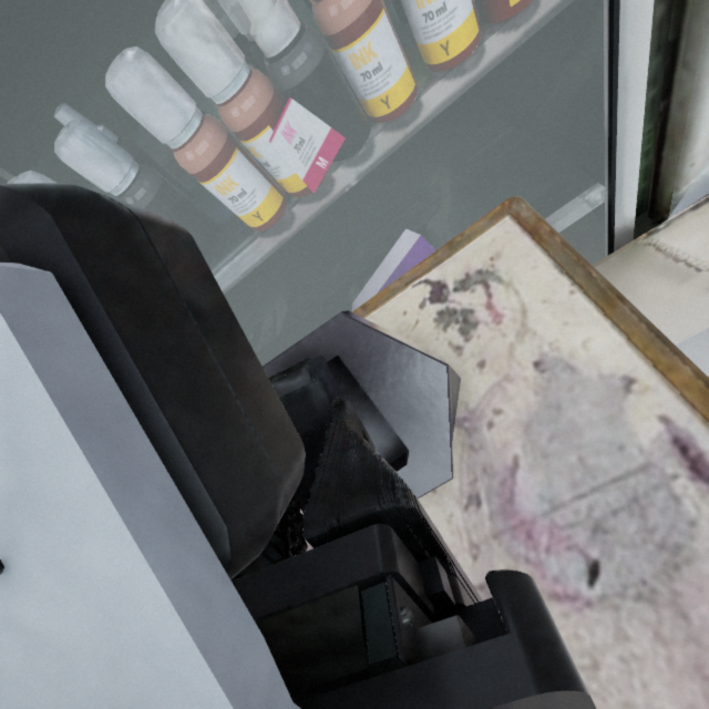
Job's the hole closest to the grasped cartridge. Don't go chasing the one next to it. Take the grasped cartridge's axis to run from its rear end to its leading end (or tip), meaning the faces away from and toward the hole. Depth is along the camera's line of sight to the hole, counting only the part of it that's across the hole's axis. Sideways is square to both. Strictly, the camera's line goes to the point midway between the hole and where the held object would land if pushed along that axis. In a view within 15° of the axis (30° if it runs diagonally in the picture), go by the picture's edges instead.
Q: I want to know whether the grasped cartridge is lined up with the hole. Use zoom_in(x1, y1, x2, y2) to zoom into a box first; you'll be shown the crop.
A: zoom_in(220, 260, 490, 530)
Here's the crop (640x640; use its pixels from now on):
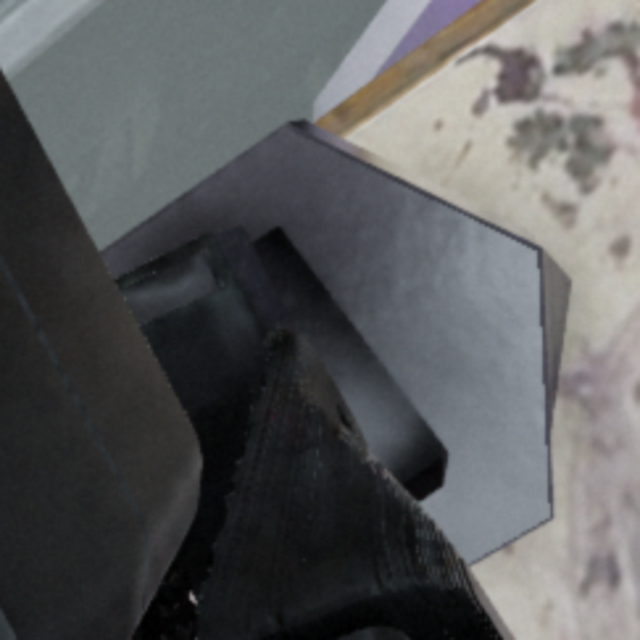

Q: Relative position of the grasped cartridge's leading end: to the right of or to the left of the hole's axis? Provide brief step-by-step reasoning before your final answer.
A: Leading end at (246, 400), hole at (307, 396)
Gap along the axis ≈ 8.4 mm
Pushed straight in, it lands at (255, 385)
Its miss has a component of 52.4 px to the left
Scale that way ≈ 5.41 px/mm
Offset = 52.4 / 5.41 = 9.7 mm
Final answer: left

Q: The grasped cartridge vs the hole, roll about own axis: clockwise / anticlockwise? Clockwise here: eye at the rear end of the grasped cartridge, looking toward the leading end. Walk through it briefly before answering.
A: Across its leading end, its midline runs from (178, 255) to (315, 545)
Matched to the hole, that would run from (160, 266) to (334, 535)
So it's rolled about 8° clockwise
Final answer: clockwise

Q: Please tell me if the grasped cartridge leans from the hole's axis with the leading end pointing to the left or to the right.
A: right

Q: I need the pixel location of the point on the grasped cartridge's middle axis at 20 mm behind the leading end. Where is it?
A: (216, 432)

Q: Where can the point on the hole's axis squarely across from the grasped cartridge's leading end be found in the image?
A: (301, 411)
